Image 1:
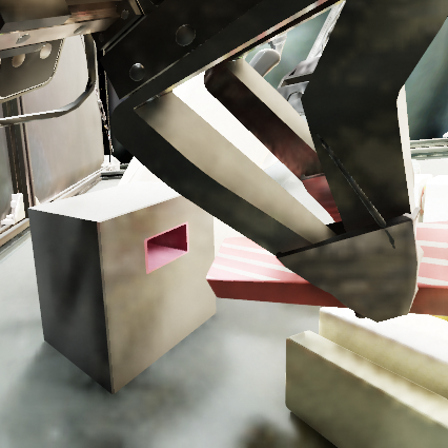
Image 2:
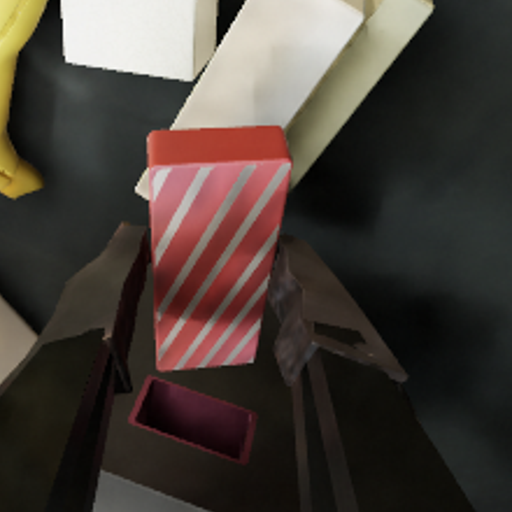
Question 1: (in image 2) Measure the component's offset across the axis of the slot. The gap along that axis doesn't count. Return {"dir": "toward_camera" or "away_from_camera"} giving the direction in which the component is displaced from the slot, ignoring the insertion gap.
{"dir": "away_from_camera"}
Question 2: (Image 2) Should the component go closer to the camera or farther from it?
Closer
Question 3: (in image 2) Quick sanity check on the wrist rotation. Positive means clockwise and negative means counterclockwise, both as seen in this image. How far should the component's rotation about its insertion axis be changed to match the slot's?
23°
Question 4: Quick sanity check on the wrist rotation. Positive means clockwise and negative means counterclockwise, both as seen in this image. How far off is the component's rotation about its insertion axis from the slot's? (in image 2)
-23°
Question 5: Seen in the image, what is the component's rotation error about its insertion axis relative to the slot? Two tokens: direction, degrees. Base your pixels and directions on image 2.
anticlockwise 23
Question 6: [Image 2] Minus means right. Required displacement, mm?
-1.1 mm
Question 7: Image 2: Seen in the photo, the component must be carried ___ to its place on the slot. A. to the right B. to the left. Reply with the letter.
A
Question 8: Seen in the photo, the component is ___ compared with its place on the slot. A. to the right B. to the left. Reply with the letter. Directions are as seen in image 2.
B
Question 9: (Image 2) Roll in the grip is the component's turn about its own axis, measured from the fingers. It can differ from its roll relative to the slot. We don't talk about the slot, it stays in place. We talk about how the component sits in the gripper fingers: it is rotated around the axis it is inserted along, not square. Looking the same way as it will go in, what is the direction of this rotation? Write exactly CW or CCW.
CCW
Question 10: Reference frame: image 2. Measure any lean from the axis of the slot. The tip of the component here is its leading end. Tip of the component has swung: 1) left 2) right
2
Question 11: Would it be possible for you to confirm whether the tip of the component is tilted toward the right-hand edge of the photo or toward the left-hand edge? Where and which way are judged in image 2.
It is tilted toward the right-hand edge.
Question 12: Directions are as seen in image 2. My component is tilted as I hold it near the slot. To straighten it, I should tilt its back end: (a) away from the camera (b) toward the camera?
a
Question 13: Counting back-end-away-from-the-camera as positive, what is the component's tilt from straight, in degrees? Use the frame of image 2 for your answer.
-14 degrees
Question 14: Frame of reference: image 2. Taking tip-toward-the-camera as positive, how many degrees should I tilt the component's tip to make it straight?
14 degrees
